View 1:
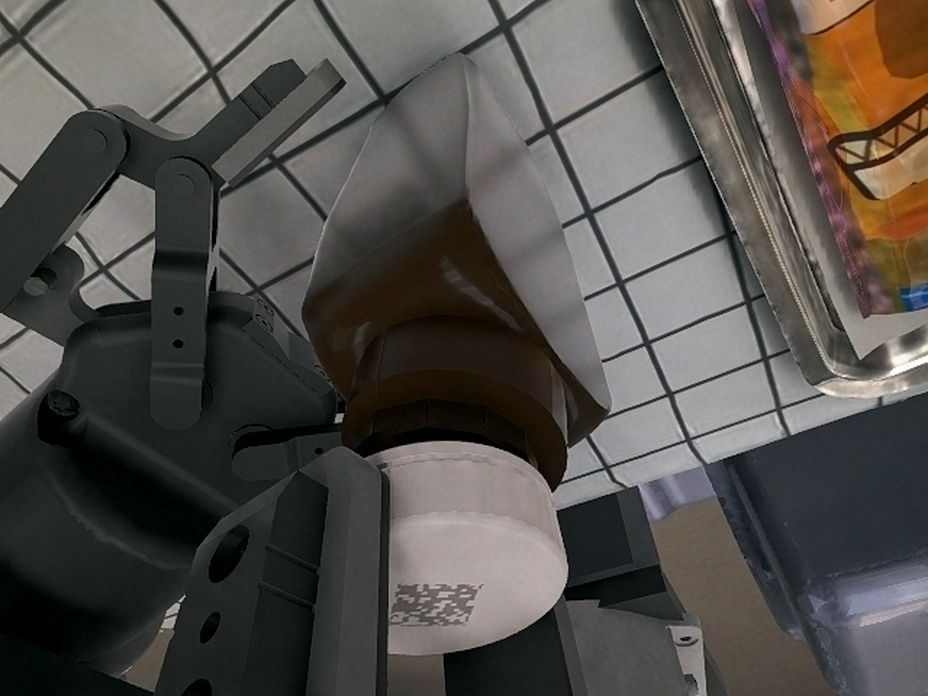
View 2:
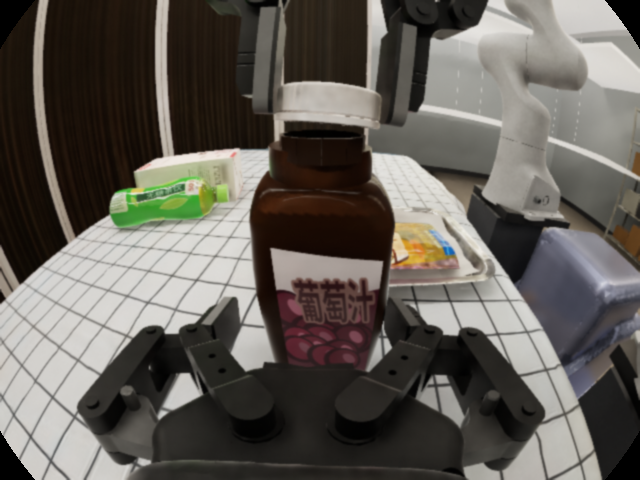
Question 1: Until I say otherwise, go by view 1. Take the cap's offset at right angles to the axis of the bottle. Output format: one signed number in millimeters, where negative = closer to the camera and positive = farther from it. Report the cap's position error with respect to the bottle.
2.4

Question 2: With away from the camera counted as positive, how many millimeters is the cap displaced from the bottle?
2.4 mm

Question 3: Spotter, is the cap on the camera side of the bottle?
No

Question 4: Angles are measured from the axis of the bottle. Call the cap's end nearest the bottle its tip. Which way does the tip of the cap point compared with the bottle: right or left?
Left

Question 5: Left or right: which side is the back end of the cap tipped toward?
Right

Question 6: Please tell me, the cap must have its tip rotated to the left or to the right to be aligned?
To the right.
